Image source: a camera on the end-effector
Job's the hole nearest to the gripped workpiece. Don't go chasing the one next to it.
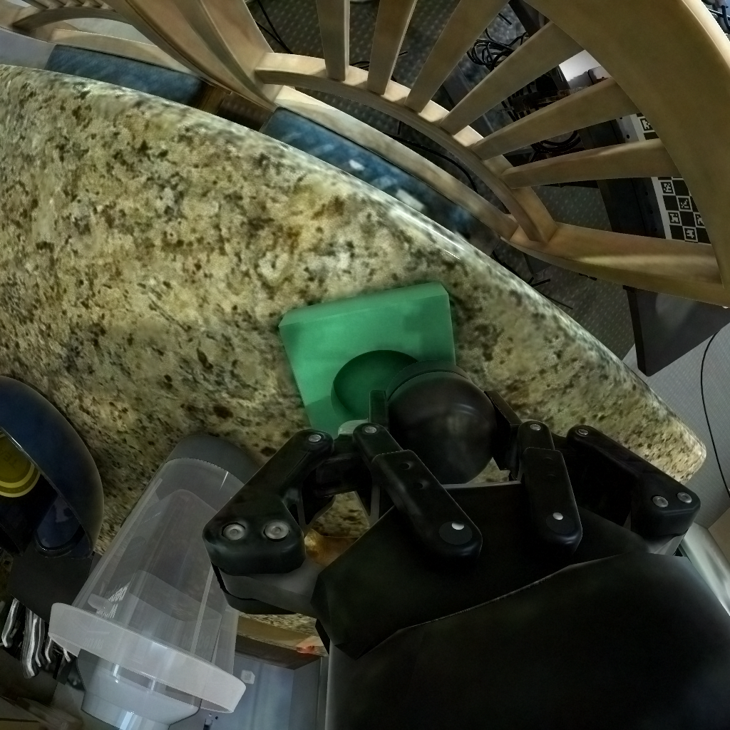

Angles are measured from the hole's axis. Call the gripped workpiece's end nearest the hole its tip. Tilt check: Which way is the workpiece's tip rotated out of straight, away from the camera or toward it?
The tip is rotated 4.9° away from the camera.
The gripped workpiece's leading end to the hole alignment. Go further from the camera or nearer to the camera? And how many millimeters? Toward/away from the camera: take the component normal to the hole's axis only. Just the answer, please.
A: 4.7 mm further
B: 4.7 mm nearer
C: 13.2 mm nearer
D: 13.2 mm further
B
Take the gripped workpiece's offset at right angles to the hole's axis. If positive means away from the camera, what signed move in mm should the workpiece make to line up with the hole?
-4.7 mm
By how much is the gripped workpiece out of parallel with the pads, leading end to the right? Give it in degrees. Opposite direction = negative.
-0.3
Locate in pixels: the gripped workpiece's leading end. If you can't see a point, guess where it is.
(430, 402)
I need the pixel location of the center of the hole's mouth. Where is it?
(383, 397)
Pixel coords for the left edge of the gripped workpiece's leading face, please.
(383, 411)
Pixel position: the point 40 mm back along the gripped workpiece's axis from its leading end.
(444, 450)
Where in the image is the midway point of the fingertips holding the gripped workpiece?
(433, 407)
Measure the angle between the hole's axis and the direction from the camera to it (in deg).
33.2 deg
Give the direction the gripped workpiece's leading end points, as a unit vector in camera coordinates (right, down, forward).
[0.01, -0.39, 0.92]
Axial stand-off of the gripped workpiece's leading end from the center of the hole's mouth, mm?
4.8 mm
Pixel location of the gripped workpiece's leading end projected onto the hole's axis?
(383, 403)
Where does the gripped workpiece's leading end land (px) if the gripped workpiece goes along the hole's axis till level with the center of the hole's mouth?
(428, 397)
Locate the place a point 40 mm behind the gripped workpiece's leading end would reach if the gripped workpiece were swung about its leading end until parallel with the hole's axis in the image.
(443, 456)
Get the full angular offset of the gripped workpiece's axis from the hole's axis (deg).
5.0 deg
